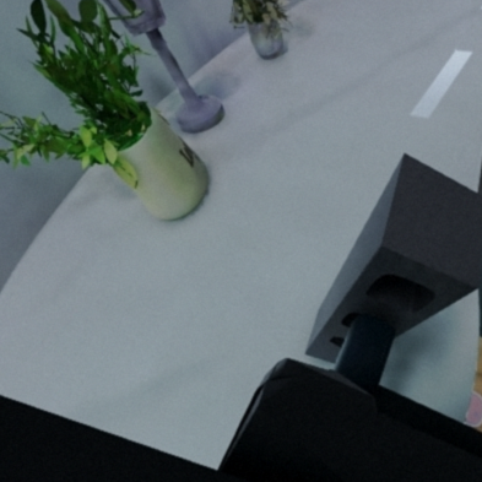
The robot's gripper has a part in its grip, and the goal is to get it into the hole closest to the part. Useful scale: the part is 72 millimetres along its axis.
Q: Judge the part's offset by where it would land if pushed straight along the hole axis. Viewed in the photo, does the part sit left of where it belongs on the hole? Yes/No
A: No

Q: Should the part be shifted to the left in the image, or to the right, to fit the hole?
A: It should be shifted to the left.

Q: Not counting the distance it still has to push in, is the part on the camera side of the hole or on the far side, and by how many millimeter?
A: On the camera side, 8.2 mm.

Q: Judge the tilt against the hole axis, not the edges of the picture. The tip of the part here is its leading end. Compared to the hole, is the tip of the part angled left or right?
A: Right.

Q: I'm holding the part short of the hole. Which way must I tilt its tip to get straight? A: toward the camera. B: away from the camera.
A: A
